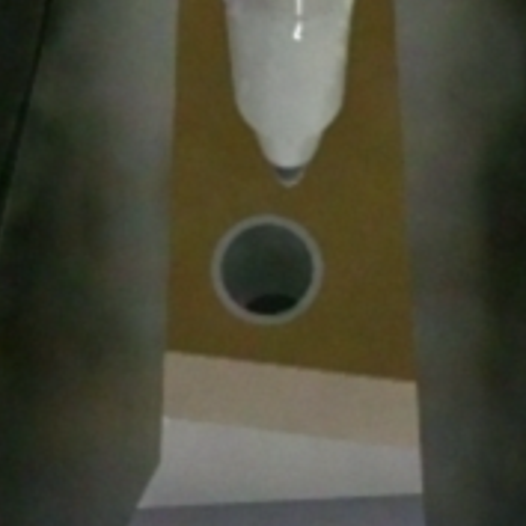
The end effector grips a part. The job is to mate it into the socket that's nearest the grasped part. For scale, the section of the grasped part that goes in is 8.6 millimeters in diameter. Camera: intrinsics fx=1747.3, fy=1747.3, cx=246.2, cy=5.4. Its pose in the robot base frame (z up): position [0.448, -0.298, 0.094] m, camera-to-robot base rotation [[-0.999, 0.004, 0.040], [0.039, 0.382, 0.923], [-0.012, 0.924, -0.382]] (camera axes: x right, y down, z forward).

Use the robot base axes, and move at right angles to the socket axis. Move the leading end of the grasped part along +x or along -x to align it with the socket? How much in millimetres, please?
+x, 2.7 mm
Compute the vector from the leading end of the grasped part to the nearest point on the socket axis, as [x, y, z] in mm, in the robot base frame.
[2.7, 0.0, 0.1]
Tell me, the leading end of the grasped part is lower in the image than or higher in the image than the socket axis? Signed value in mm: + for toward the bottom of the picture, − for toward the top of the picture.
0.0
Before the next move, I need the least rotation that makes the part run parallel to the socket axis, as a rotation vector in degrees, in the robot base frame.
[-7, 0, 1]
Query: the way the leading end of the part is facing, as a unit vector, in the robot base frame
[0.01, 0.99, 0.11]
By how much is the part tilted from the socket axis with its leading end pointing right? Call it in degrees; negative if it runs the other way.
-1
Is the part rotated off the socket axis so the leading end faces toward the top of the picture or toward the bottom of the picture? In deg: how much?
Down, 7°
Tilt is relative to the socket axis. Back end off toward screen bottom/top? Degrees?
Toward screen top, 7°
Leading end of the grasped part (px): (289, 177)
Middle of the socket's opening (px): (267, 269)
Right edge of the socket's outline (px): (313, 268)
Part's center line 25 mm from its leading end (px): (288, 35)
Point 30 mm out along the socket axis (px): (256, 181)
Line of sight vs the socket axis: 14°
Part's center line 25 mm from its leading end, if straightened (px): (283, 72)
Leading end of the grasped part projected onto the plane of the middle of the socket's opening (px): (294, 268)
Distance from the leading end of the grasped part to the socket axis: 2.7 mm
